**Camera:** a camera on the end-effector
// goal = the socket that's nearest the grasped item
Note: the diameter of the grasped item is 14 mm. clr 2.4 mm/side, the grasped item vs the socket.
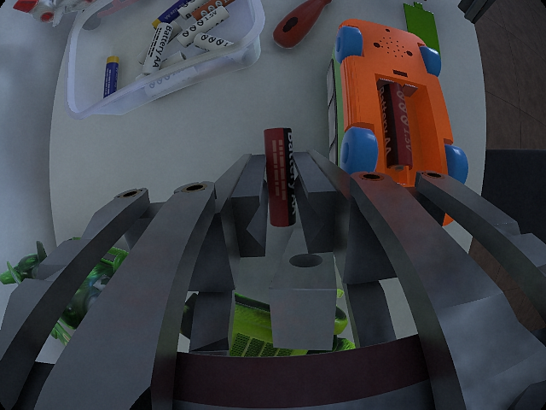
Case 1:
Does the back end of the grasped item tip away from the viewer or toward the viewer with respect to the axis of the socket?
toward

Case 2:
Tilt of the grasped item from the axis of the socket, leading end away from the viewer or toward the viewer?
away

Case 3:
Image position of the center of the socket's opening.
(306, 260)

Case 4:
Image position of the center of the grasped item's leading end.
(283, 225)

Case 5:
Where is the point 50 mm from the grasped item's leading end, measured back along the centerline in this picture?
(277, 128)

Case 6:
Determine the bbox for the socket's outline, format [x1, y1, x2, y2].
[289, 253, 322, 267]

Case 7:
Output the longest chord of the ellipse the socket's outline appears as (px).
34 px

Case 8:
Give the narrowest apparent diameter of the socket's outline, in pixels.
14 px

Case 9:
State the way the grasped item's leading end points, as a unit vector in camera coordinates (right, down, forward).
[0.07, 0.97, 0.25]

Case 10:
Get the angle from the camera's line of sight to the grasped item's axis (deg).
71°

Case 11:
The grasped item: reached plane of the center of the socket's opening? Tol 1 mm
no

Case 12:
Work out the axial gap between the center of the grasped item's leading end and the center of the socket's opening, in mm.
20.9 mm

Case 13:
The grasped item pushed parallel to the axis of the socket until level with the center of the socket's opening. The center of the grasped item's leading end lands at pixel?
(285, 261)

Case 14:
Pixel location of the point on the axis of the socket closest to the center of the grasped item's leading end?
(305, 224)
